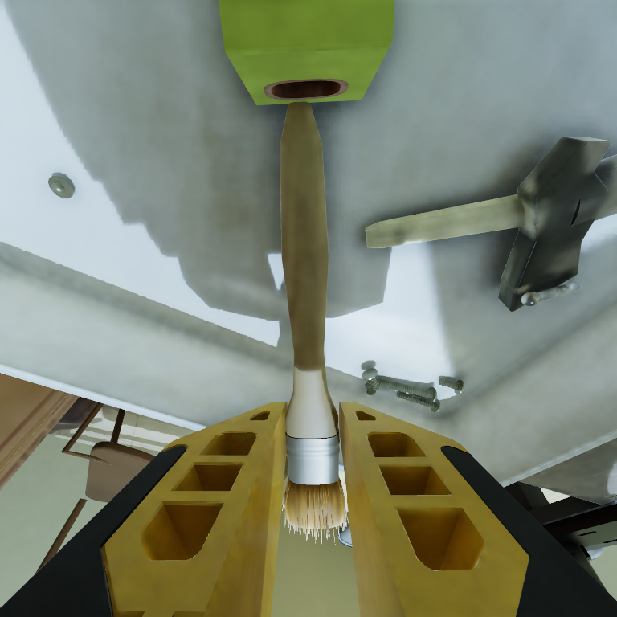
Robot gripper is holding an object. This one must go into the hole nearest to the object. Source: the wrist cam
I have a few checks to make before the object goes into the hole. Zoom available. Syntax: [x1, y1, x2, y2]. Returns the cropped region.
[180, 10, 420, 250]
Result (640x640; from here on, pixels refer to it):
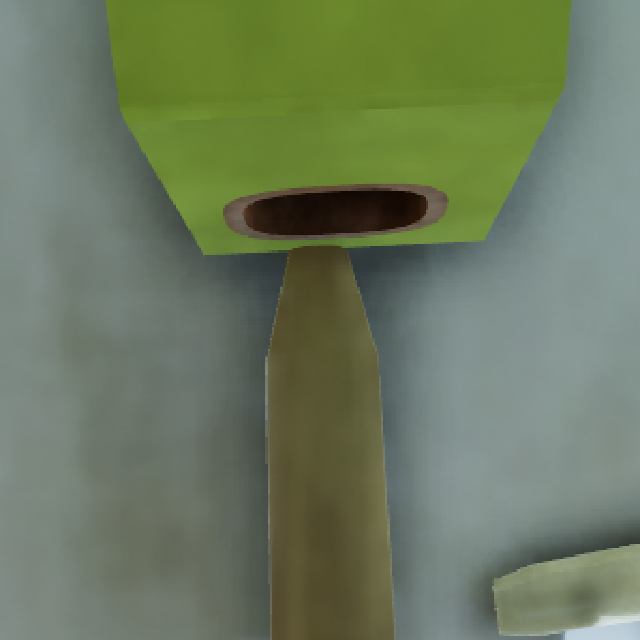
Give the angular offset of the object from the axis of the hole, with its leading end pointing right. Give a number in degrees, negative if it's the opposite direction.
0
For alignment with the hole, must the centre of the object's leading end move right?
yes
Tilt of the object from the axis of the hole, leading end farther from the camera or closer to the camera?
farther
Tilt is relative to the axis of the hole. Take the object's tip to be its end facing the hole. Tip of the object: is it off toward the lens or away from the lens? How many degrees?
Away from the lens, 4°
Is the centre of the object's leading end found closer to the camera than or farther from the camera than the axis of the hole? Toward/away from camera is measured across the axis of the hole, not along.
farther
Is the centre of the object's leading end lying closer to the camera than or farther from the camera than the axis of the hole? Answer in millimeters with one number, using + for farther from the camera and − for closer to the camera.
2.5
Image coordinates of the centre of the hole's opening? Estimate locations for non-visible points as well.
(335, 214)
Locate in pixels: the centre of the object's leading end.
(318, 255)
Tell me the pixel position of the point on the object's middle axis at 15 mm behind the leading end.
(325, 450)
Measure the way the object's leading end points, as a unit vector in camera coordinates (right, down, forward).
[-0.04, -0.95, -0.32]
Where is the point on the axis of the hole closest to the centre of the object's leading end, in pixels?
(336, 244)
